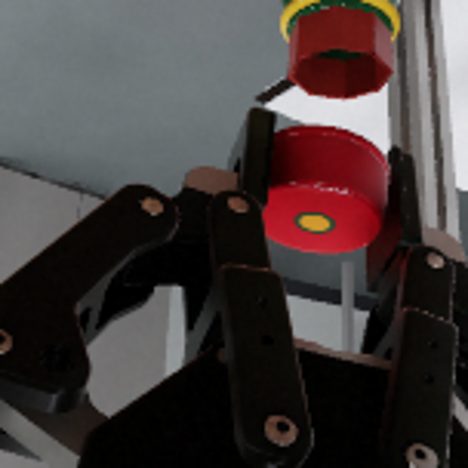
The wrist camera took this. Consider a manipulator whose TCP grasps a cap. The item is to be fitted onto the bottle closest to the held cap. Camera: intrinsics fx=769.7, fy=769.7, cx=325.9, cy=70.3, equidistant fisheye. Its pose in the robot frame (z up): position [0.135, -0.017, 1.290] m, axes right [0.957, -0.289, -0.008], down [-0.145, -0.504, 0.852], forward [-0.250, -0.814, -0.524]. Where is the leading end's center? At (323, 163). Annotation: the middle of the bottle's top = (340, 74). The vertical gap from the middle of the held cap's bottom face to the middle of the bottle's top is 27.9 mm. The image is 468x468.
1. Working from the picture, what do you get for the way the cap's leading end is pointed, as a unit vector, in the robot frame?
[0.05, -0.20, -0.98]

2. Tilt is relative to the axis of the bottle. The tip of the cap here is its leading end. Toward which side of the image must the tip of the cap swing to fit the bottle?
Left

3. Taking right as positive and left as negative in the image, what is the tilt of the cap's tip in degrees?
5.8°

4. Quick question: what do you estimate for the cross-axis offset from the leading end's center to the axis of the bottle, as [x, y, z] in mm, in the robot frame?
[4.4, -1.4, 0.0]

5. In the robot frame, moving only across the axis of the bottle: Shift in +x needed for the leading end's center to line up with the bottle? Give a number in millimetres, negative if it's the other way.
4.4

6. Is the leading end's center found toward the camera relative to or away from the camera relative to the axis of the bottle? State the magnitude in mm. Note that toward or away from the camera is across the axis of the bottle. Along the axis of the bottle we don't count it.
Toward, 0.1 mm

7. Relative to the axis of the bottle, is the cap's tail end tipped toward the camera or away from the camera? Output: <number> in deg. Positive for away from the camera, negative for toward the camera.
-10.2

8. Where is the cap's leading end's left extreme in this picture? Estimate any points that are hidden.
(257, 156)

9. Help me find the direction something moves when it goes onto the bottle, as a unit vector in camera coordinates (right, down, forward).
[0.01, -0.85, 0.52]

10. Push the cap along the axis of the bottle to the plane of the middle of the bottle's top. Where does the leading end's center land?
(324, 74)

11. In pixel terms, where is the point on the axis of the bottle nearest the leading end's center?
(340, 163)

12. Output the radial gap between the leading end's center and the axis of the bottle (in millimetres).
4.7 mm
